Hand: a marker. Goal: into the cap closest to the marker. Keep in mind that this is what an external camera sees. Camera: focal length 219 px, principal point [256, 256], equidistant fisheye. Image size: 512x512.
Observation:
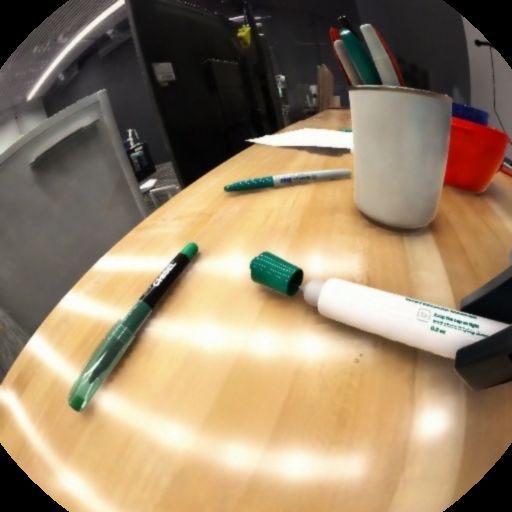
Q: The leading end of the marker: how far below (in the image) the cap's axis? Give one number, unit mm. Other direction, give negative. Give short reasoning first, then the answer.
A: Leading end at [299, 287], cap at [295, 282]
Gap along the axis ≈ 2.1 mm
Pushed straight in, it lands at [295, 285]
Its miss has a component of 2.2 px toward the bottom of the picture
Scale that way ≈ 2.05 px/mm
Offset = 2.2 / 2.05 = 1.1 mm
Final answer: 1.1
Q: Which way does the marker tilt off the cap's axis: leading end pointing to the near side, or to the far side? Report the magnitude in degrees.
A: 7° to the far side
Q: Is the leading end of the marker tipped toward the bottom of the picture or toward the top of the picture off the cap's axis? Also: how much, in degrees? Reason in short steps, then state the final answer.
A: Leading end at [299, 287]
50 mm back along its center line: [400, 318]
If it were straight, that would be at [394, 331]
The difference has a component of 13.2 px toward the top of the picture
At about 2.49 px/mm, that's 13.2 / 2.49 = 5.3 mm
Its rear end leans asin(5.3 / 50) = 6° that way, so its leading end points toward the bottom of the picture
Final answer: 6° down
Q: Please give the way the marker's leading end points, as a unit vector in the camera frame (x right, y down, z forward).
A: [-0.70, -0.19, 0.69]
